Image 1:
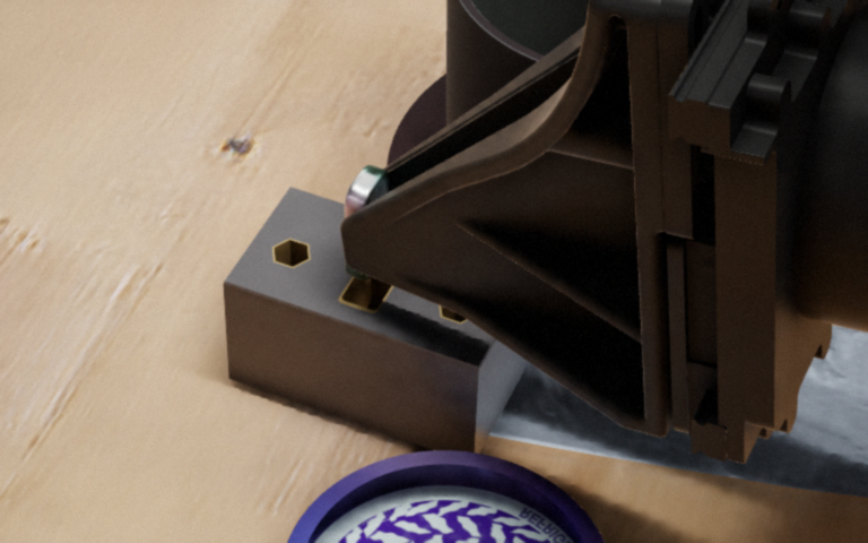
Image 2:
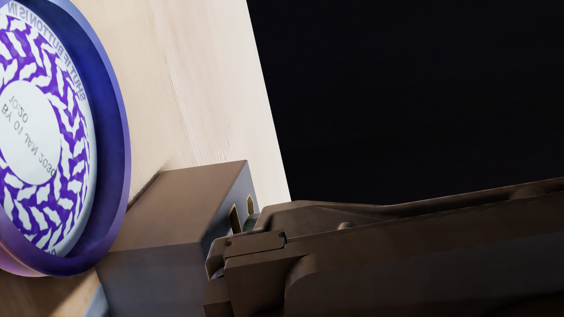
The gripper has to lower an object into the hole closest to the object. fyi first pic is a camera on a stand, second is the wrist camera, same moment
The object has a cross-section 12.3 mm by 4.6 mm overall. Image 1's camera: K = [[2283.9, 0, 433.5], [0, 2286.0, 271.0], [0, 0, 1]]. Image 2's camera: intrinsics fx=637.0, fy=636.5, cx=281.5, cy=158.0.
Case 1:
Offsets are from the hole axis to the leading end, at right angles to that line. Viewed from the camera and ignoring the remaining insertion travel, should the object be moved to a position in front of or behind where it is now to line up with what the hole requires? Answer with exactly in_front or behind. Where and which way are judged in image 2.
in_front

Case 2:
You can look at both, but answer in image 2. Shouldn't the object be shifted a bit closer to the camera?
Yes
